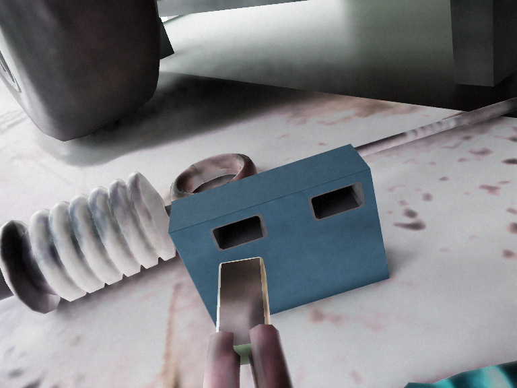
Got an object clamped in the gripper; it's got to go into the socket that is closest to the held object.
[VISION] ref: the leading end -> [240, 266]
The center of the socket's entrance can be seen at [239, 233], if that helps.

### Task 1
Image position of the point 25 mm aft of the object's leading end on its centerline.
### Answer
[245, 303]
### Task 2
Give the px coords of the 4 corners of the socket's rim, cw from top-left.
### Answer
[211, 229], [258, 214], [266, 236], [220, 250]
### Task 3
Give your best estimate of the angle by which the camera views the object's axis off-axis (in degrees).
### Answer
42
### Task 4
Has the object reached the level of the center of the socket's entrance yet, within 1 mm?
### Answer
No
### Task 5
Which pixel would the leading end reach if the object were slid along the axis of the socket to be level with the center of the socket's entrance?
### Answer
[236, 235]
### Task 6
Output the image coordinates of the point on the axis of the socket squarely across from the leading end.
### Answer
[243, 264]
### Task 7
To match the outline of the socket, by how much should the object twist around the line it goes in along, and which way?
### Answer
Anticlockwise, 7°.
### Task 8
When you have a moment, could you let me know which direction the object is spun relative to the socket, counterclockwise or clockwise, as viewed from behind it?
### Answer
Clockwise
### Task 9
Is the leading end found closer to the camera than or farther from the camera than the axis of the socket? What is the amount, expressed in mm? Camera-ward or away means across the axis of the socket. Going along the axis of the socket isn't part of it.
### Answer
1.2 mm farther
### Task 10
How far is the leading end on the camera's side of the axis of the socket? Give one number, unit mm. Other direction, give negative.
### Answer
-1.2
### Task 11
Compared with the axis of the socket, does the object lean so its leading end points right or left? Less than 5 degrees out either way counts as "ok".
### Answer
ok
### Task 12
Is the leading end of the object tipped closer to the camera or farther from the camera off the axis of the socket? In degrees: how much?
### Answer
2 degrees closer
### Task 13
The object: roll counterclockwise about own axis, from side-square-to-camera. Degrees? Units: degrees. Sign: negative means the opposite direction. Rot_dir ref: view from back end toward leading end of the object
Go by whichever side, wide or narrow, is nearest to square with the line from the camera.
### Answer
5
